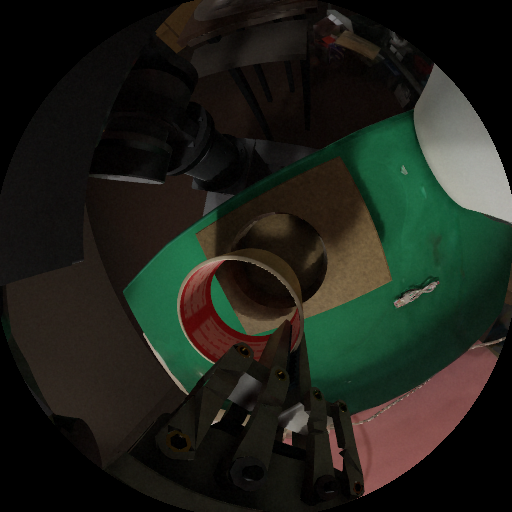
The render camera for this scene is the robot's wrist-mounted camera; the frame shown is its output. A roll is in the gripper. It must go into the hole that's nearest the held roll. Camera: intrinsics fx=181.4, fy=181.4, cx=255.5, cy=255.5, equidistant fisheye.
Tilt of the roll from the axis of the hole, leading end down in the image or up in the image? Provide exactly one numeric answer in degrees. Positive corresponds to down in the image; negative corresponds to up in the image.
4
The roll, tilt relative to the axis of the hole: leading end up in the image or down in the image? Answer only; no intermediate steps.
Down
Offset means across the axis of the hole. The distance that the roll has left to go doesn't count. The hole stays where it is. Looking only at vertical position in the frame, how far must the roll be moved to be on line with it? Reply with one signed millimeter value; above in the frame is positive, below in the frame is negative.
+27.6 mm
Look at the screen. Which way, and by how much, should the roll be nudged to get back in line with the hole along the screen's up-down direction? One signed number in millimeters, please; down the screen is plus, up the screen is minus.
-27.6 mm
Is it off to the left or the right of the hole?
left
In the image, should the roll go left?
No
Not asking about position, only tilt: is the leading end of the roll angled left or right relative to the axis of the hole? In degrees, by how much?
3° left
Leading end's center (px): [252, 296]
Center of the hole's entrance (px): [276, 263]
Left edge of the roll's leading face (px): [208, 292]
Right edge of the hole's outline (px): [327, 265]
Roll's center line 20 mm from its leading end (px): [246, 305]
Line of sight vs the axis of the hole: 15°
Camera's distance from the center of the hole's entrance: 15.1 cm
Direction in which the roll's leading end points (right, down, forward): [0.20, -0.12, 0.97]
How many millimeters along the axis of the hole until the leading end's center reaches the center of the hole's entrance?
Hard to tell from this far: probably 0 to 17 mm. A closer look would settle it.
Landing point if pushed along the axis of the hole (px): [255, 292]
